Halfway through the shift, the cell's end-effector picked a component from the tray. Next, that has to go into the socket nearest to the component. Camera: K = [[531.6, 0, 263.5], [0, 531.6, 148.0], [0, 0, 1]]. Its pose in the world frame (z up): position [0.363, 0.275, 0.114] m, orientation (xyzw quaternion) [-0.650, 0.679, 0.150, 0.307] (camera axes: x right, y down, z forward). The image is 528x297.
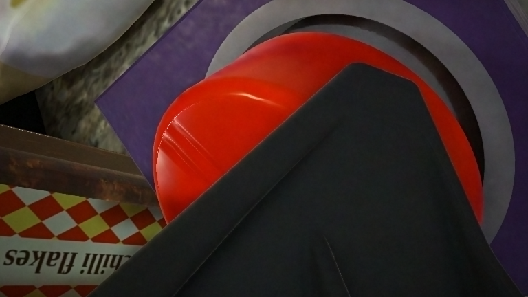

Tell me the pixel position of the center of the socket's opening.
[334, 157]

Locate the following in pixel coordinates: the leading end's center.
[332, 173]

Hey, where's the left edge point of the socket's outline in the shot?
[215, 134]

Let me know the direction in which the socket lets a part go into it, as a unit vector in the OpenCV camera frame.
[0.46, -0.32, 0.82]

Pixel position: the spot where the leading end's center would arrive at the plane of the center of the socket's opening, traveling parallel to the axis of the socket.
[344, 161]

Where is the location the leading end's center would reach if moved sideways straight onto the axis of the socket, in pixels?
[321, 169]

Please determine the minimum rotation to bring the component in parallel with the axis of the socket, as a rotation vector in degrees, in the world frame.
[9, 7, 6]

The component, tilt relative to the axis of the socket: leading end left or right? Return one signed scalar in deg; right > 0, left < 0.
8

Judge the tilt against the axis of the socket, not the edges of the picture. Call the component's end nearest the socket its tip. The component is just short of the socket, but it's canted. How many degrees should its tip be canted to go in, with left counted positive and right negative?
+8°

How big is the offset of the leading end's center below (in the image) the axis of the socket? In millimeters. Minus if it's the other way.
1

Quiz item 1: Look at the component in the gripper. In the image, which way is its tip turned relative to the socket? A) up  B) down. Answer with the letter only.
A

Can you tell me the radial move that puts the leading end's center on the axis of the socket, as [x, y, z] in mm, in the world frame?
[1.0, 1.9, 0.8]

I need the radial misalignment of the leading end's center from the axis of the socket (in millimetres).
2

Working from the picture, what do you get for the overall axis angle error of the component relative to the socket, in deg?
13
